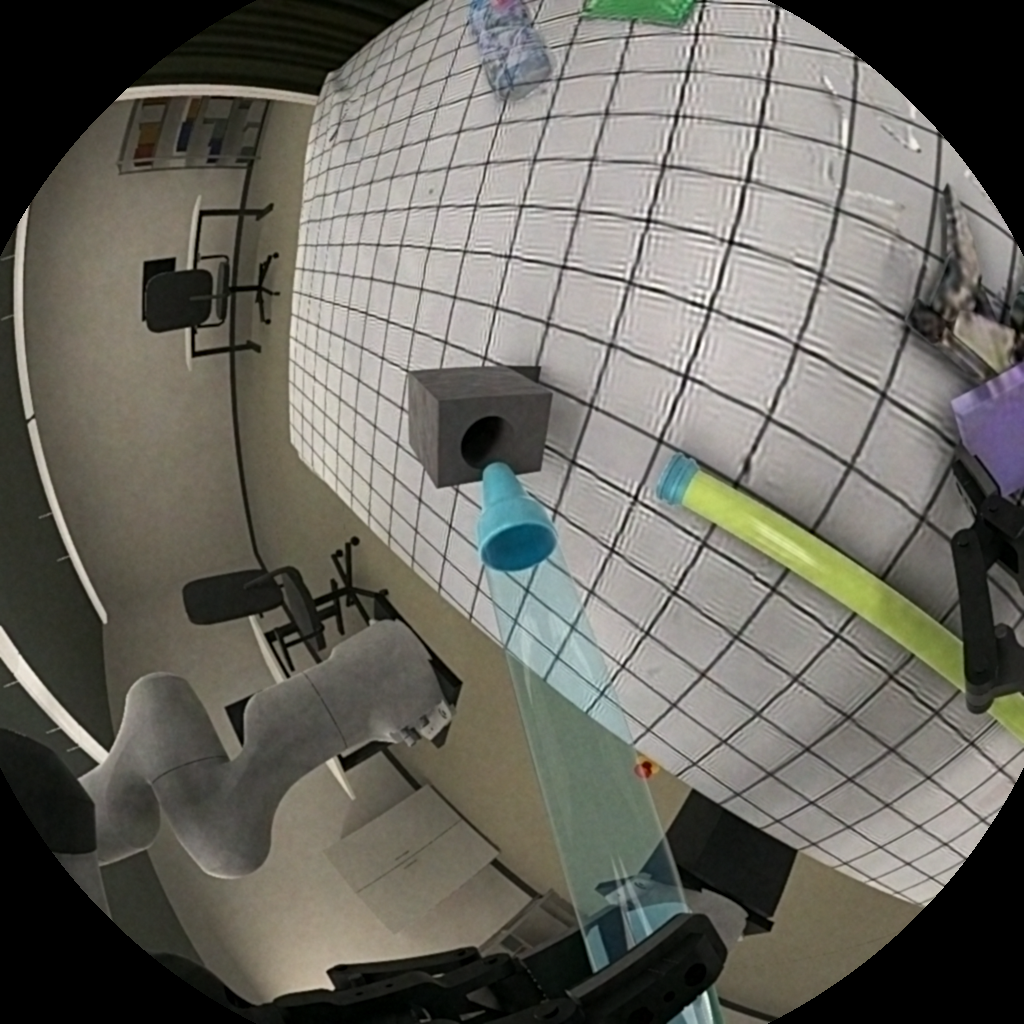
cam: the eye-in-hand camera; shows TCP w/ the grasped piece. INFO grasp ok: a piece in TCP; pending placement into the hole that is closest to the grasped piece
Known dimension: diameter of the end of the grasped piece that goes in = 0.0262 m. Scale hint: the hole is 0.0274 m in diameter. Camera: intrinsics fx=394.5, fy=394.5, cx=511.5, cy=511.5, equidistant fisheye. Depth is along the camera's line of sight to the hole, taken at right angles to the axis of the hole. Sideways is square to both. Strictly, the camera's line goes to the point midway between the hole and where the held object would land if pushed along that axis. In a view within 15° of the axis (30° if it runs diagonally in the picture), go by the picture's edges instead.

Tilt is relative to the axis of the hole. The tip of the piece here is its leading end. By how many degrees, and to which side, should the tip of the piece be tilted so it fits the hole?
16.9° to the left
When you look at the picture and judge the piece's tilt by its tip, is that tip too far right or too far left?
The tip is too far right.
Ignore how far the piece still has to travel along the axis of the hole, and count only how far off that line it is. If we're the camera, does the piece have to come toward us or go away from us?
toward us
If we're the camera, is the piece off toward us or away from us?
away from us
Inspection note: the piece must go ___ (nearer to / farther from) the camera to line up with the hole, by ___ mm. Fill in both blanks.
Nearer to, 8.6 mm
